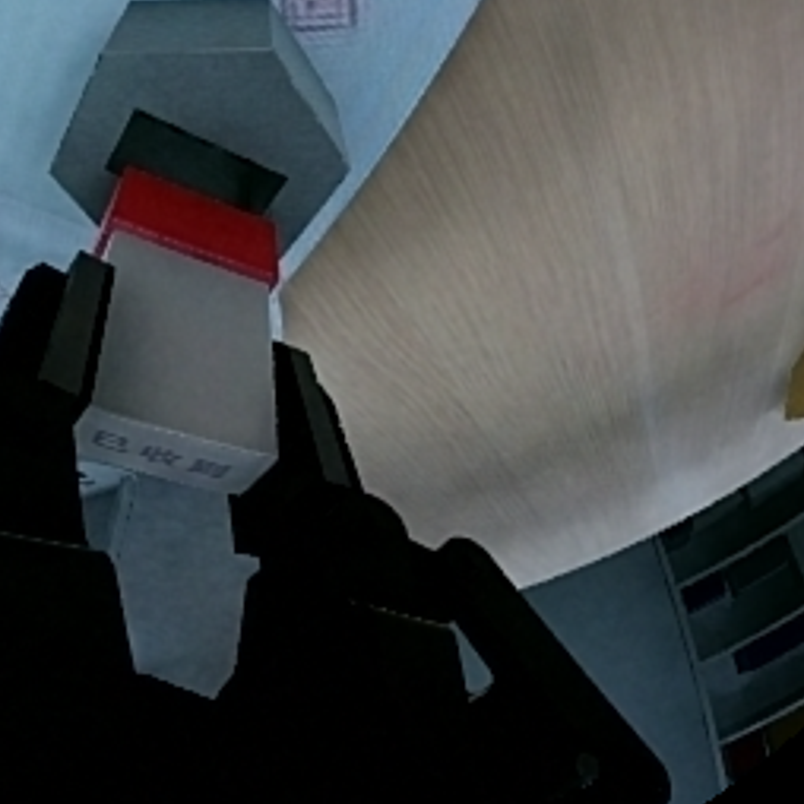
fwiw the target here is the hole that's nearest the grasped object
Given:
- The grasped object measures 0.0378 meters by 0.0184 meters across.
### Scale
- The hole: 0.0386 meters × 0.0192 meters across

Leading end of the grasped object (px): [188, 223]
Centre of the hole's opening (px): [195, 174]
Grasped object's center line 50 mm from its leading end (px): [168, 387]
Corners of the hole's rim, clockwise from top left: [135, 107], [289, 177], [249, 233], [104, 169]

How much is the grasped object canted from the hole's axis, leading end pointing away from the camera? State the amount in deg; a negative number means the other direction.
+5

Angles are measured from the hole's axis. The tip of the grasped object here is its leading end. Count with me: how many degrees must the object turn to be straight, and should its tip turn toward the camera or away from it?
5 degrees, toward the camera.

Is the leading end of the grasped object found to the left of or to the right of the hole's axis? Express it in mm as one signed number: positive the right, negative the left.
-0.1

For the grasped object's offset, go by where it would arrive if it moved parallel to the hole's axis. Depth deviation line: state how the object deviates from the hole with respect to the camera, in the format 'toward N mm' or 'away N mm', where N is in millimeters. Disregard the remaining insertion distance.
away 12.3 mm

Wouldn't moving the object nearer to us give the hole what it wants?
Yes

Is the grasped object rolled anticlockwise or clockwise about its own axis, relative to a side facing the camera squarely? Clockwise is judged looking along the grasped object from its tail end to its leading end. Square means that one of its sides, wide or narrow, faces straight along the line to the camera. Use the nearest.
Clockwise

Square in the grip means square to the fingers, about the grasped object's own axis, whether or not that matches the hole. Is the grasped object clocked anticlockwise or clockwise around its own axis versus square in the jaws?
Anticlockwise

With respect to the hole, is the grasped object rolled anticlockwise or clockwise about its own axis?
Anticlockwise

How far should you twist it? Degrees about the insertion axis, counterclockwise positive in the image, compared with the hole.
-3
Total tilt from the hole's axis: 5°
